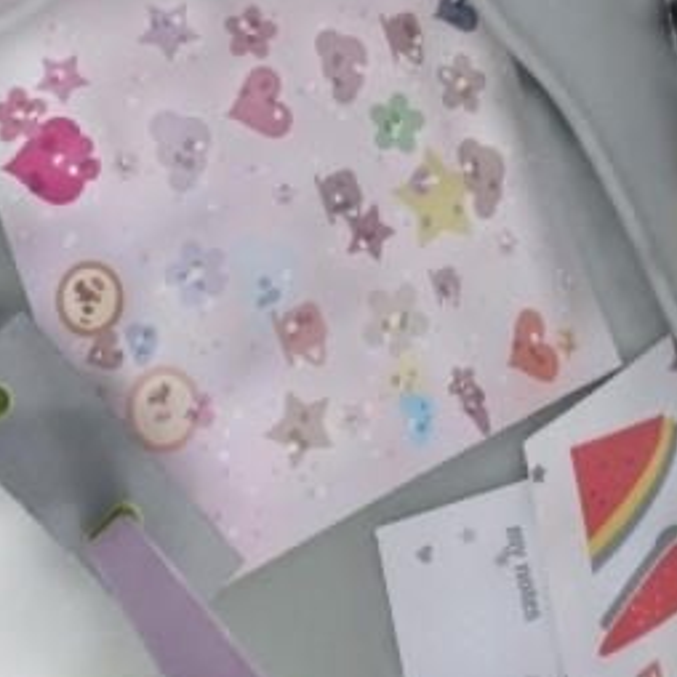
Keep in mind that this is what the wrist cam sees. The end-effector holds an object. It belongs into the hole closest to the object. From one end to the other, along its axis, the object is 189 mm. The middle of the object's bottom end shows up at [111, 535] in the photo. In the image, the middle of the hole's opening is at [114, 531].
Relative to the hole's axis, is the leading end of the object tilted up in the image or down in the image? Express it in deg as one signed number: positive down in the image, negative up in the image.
-4

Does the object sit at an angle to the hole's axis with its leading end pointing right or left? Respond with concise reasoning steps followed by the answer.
Leading end at [111, 535]
50 mm back along its center line: [164, 611]
If it were straight, that would be at [189, 592]
The difference has a component of 25.1 px left
At about 4.24 px/mm, that's 25.1 / 4.24 = 5.9 mm
Its tail end leans asin(5.9 / 50) = 7° that way, so its leading end points right
Final answer: right
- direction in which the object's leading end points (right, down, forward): [-0.31, -0.11, 0.94]
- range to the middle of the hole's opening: 25.0 cm
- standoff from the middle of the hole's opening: 4.9 mm
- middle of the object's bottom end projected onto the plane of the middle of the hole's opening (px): [104, 531]
